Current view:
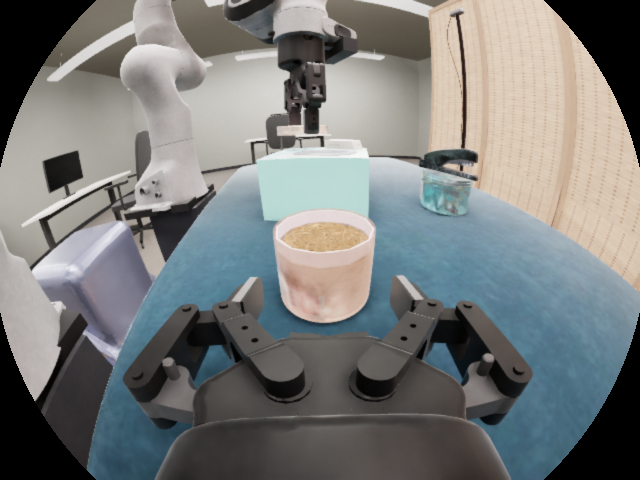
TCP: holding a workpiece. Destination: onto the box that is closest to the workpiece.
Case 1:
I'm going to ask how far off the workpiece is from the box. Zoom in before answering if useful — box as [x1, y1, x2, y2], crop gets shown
[160, 0, 420, 260]
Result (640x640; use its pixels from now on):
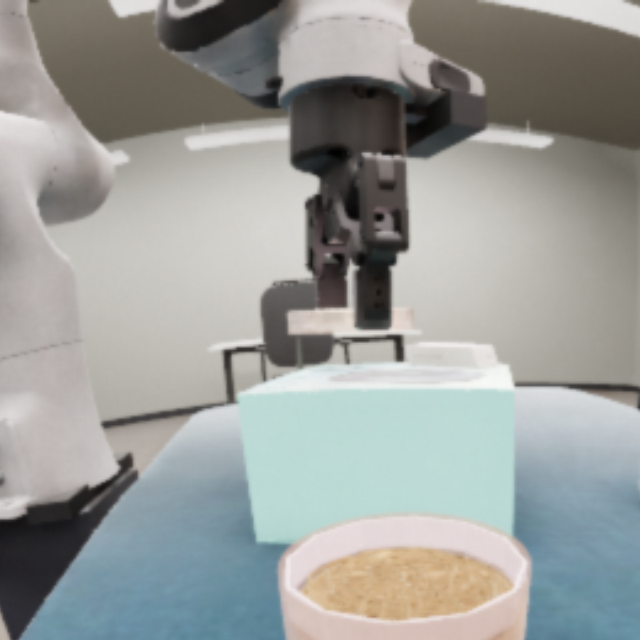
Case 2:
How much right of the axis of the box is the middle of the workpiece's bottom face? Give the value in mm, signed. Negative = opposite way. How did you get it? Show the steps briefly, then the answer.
Leading end at (350, 330), box at (392, 371)
Gap along the axis ≈ 30.4 mm
Pushed straight on, it lands at (353, 374)
Its miss has a component of 39.8 px left
Scale that way ≈ 1.46 px/mm
Offset = 39.8 / 1.46 = 27.3 mm
Answer: -27.3
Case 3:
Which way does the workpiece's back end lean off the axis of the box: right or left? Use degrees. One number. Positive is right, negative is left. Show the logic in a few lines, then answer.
Leading end at (350, 330)
10 mm back along its center line: (350, 316)
If it were straight, that would be at (350, 316)
The difference has a component of 0.4 px right
At about 1.51 px/mm, that's 0.4 / 1.51 = 0.3 mm
Its back end leans asin(0.3 / 10) = 2° that way, so its leading end points left
Answer: 2
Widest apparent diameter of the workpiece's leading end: 125 px
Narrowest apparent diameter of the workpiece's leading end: 4 px
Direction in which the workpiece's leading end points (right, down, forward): [0.01, 0.88, 0.47]
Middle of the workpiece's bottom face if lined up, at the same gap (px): (391, 328)
